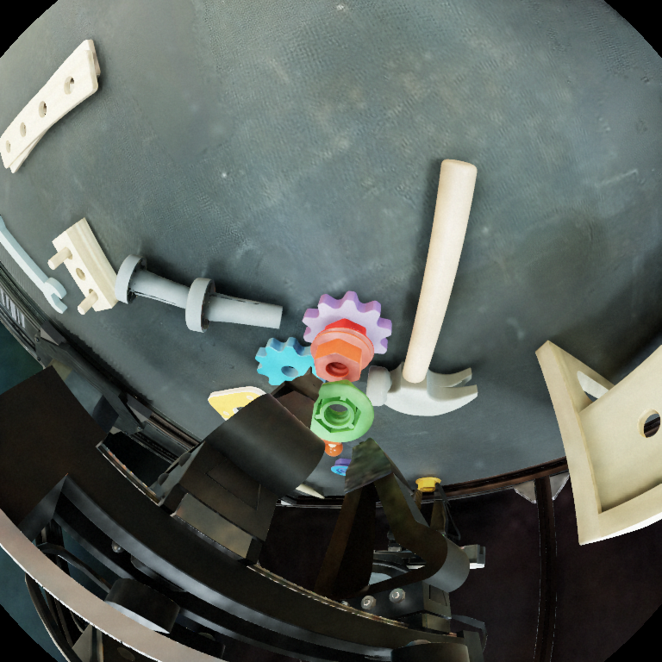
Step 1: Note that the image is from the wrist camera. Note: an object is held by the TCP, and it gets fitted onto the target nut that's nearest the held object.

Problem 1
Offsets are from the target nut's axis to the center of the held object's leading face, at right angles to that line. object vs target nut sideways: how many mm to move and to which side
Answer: 5 mm, left

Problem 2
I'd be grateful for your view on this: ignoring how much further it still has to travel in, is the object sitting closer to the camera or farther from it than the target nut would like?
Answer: farther

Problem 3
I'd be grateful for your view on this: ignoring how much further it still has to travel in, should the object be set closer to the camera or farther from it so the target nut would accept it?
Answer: closer

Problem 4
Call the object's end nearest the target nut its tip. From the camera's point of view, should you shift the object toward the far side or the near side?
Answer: The near side

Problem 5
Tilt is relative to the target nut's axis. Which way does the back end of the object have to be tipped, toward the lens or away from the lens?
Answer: Away from the lens
